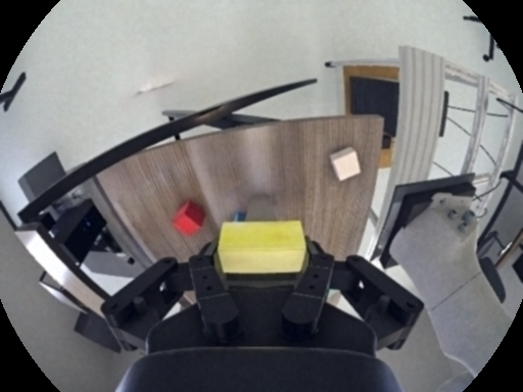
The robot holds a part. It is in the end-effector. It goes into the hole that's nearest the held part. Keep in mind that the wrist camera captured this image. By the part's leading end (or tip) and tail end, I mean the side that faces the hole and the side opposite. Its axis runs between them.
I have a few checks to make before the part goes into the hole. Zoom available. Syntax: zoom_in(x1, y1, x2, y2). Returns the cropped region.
zoom_in(180, 190, 320, 330)
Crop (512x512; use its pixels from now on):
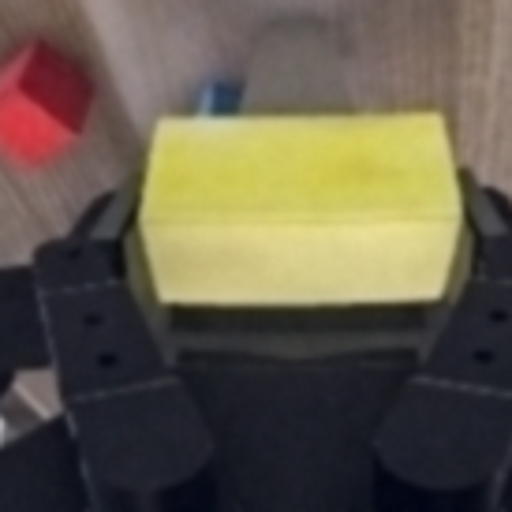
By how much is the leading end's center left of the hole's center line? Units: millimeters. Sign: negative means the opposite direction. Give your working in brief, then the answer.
Leading end at [299, 253], hole at [298, 271]
Gap along the axis ≈ 10.0 mm
Pushed straight in, it lands at [299, 278]
Its miss has a component of 1.0 px right
Scale that way ≈ 4.29 px/mm
Offset = 1.0 / 4.29 = 0.2 mm
So: -0.2
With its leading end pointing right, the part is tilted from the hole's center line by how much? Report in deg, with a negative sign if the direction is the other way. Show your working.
Leading end at [299, 253]
20 mm back along its center line: [297, 194]
If it were straight, that would be at [300, 195]
The difference has a component of 3.1 px left
At about 4.95 px/mm, that's 3.1 / 4.95 = 0.6 mm
Its tail end leans asin(0.6 / 20) = 2° that way, so its leading end points right
So: 2
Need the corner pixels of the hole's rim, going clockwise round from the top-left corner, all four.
[170, 214], [425, 214], [443, 329], [153, 329]
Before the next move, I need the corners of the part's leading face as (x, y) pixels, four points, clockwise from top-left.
[174, 205], [425, 201], [441, 302], [158, 305]
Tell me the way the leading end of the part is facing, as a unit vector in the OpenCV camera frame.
[0.02, 0.82, 0.57]
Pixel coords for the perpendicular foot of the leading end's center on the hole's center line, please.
[298, 246]
